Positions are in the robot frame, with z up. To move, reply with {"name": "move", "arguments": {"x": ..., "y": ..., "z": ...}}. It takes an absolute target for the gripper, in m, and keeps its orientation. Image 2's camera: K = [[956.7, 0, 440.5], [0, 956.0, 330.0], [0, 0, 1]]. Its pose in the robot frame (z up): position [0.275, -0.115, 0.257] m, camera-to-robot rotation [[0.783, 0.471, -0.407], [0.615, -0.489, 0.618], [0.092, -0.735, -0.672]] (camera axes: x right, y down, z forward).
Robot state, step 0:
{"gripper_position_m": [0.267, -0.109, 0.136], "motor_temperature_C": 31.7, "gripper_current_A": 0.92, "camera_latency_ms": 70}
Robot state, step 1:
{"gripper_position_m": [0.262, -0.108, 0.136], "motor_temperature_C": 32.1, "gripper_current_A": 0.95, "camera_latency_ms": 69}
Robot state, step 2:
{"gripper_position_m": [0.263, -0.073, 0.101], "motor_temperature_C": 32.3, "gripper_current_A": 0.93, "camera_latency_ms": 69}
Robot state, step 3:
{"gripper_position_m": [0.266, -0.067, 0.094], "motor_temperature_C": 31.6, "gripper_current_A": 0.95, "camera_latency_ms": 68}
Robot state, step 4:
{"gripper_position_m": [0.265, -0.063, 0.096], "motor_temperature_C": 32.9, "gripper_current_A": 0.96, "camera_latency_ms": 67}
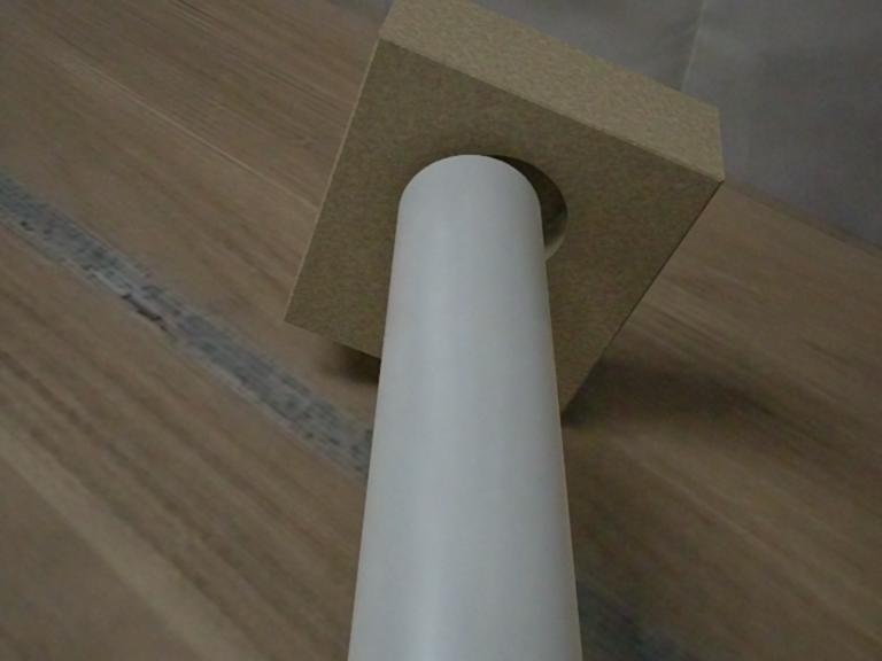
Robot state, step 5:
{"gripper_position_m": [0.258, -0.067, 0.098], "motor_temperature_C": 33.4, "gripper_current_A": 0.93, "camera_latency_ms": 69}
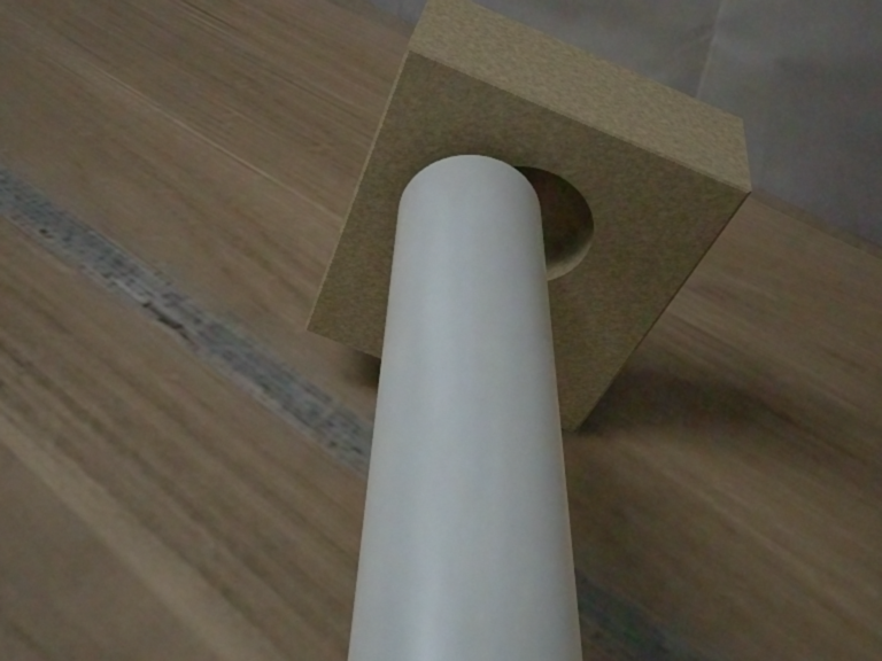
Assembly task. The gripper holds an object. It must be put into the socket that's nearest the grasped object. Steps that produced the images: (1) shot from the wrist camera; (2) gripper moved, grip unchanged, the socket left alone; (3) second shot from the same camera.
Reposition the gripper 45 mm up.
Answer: {"name": "move", "arguments": {"x": 0.258, "y": -0.067, "z": 0.143}}

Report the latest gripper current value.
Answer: 0.93 A
